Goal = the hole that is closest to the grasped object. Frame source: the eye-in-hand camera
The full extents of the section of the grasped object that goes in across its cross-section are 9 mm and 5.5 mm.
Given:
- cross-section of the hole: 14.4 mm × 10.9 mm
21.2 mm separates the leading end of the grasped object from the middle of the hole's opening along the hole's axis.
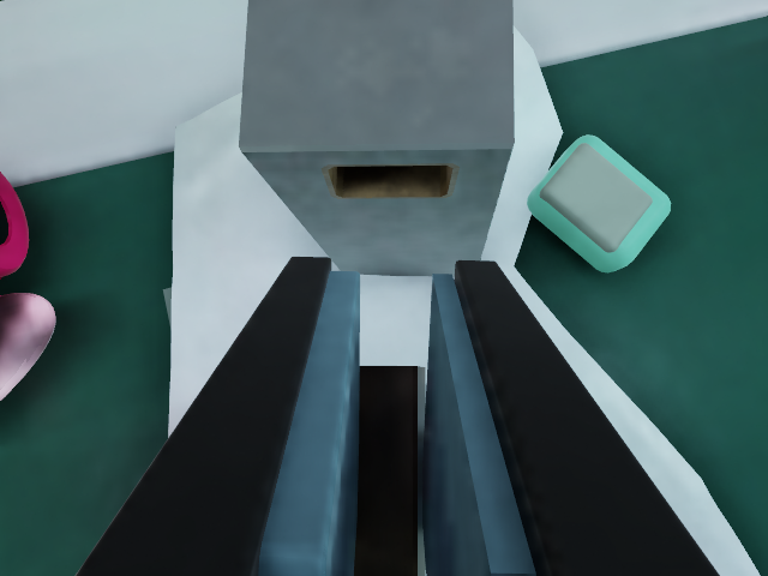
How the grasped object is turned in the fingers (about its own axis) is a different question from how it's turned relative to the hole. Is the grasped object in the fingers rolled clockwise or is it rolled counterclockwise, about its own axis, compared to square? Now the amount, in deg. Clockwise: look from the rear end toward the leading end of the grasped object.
21 degrees counterclockwise
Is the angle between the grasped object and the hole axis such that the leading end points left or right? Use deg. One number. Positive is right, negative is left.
0
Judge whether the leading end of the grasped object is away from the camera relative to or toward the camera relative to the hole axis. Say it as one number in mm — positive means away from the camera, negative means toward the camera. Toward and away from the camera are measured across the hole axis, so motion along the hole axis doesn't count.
3.5
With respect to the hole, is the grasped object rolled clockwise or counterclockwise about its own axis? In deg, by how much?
16 degrees counterclockwise
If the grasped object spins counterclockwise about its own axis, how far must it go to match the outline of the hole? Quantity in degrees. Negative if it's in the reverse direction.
-16
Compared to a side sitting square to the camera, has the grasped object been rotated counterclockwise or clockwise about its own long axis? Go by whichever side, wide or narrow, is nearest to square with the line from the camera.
Counterclockwise
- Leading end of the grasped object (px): [386, 366]
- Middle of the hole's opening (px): [390, 182]
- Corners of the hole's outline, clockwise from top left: [320, 166], [453, 165], [451, 196], [337, 197]
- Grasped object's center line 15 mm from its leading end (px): [384, 500]
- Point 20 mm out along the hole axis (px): [386, 354]
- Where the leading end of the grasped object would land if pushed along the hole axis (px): [390, 192]
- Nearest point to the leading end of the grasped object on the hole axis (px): [386, 365]
